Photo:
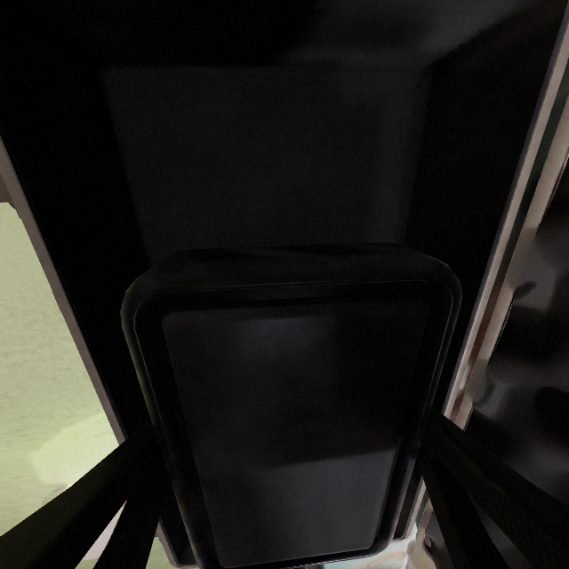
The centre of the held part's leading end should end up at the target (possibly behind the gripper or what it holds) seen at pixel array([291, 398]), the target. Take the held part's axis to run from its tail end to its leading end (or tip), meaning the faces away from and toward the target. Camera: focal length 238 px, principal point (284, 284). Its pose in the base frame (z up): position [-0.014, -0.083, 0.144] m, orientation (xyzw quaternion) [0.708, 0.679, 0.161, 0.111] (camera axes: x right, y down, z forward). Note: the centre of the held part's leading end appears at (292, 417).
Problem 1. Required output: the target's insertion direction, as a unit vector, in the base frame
[0.00, 0.00, -1.00]

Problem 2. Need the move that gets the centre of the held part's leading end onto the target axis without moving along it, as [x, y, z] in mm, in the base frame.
[-7.8, -0.2, 0.0]

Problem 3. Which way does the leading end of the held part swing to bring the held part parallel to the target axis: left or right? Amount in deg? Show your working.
Leading end at (292, 417)
20 mm back along its center line: (299, 469)
If it were straight, that would be at (299, 470)
The difference has a component of 0.8 px right
At about 2.95 px/mm, that's 0.8 / 2.95 = 0.3 mm
Its tail end leans asin(0.3 / 20) = 1° that way, so its leading end points left
Answer: 1° right

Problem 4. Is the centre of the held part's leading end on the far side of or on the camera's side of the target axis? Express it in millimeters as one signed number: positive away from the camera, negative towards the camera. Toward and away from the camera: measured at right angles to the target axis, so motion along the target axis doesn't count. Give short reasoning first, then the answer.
Leading end at (292, 417), target at (291, 398)
Gap along the axis ≈ 2.6 mm
Pushed straight in, it lands at (291, 412)
Its miss has a component of 13.4 px away from the camera
Scale that way ≈ 1.73 px/mm
Offset = 13.4 / 1.73 = 7.7 mm
Answer: +7.7

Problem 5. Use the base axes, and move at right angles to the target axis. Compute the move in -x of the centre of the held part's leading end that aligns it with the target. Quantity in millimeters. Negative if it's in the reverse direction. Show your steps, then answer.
Move right ≈ 0.4 mm, along [-0.08, 1.00, 0.00]
Move away from the camera ≈ -7.7 mm, along [1.00, 0.08, 0.00]
x: 0.4 × -0.08 + -7.7 × 1.0 = -7.7 mm
Answer: +7.7

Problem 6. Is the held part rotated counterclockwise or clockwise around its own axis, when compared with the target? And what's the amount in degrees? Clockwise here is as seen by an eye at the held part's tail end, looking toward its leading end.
1° clockwise

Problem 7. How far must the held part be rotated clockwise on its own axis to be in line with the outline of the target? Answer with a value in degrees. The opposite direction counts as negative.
-1

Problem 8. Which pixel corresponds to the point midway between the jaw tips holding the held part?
(295, 415)

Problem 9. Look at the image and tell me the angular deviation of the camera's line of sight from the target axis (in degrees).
48

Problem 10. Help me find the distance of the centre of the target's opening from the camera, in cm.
10.9 cm

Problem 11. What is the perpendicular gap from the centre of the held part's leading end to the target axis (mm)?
7.8
